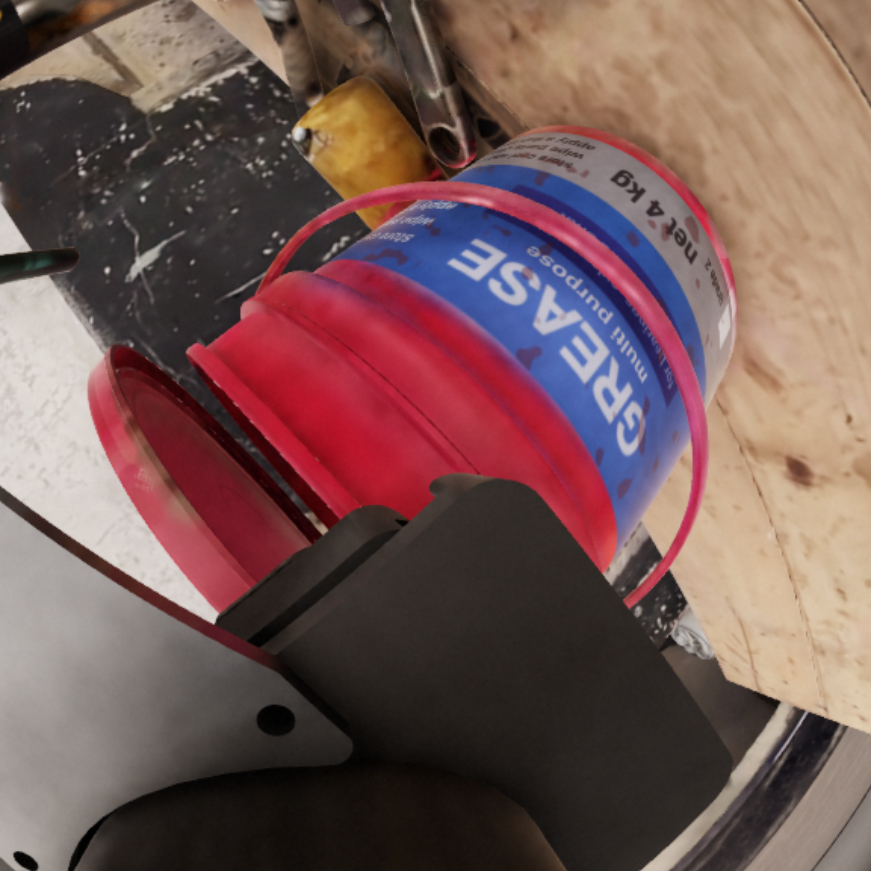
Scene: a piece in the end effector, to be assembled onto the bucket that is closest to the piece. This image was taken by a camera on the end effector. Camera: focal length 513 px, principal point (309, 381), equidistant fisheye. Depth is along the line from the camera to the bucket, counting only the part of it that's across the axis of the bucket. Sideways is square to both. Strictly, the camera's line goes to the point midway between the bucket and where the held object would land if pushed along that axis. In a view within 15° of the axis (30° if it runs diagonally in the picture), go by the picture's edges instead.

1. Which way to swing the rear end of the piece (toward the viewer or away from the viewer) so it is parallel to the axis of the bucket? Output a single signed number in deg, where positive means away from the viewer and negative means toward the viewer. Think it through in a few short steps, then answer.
If it were straight, the piece would be seen about 92° from end-on
It's seen about 98° from end-on
Its rear end leans 98 - 92 = 6° away from the viewer, so its leading end points toward the viewer
Answer: -6
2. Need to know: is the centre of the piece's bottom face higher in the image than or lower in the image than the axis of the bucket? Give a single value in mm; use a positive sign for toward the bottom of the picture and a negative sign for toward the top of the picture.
-23.3
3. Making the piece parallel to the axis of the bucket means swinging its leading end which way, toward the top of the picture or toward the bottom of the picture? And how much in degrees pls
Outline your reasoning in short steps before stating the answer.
Leading end at (279, 520)
10 mm back along its center line: (263, 534)
If it were straight, that would be at (263, 534)
The difference has a component of 0.1 px toward the top of the picture
At about 2.21 px/mm, that's 0.1 / 2.21 = 0.0 mm
Its rear end leans asin(0.0 / 10) = 0° that way
Answer: 0°
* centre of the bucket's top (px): (341, 537)
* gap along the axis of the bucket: 15.2 mm
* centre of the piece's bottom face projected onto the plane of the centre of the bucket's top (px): (305, 498)
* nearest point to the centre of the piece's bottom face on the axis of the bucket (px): (314, 560)
